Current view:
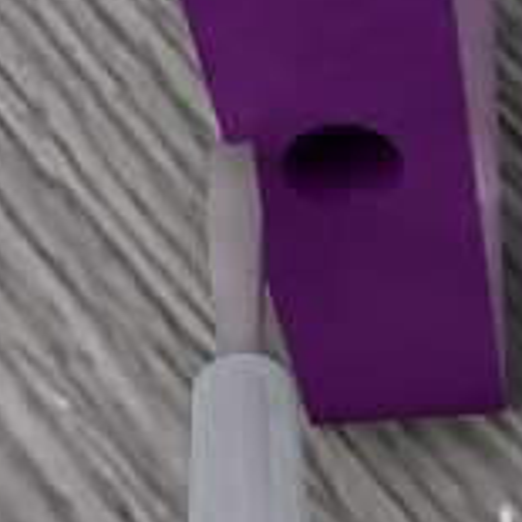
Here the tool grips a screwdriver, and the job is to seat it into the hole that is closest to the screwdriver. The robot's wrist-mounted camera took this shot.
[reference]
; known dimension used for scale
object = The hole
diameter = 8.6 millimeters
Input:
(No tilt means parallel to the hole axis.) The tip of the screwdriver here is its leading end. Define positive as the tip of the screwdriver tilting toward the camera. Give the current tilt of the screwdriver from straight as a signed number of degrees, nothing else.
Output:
-12

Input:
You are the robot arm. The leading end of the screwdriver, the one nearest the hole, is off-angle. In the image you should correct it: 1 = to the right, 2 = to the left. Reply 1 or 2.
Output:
1

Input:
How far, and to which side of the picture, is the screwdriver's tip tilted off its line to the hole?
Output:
4° to the left

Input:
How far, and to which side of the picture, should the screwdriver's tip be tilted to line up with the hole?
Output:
4° to the right

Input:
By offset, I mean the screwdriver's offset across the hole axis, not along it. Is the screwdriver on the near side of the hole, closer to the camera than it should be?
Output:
Yes

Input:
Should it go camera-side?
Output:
No.

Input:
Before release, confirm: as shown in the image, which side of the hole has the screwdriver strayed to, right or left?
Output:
Left
